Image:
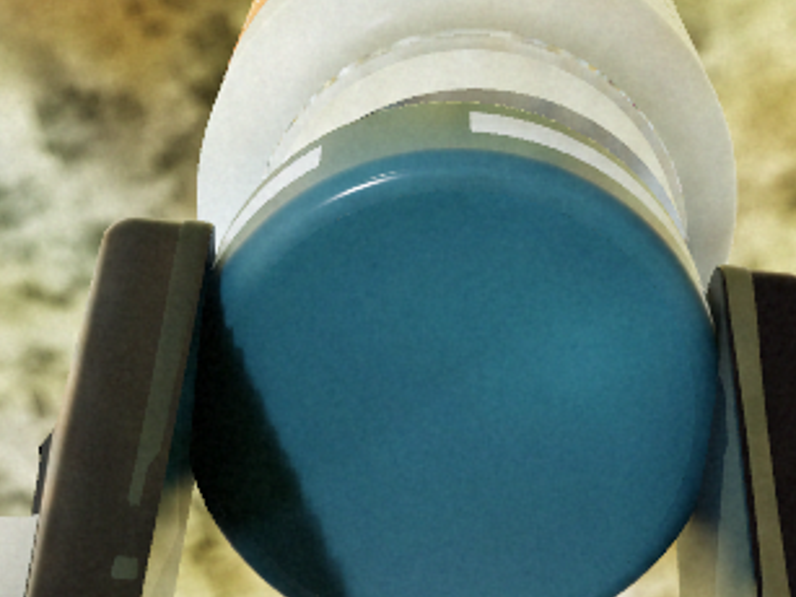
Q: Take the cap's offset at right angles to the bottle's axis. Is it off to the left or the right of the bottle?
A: left
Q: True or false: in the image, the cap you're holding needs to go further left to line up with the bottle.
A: False
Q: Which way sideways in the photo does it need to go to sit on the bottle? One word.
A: right
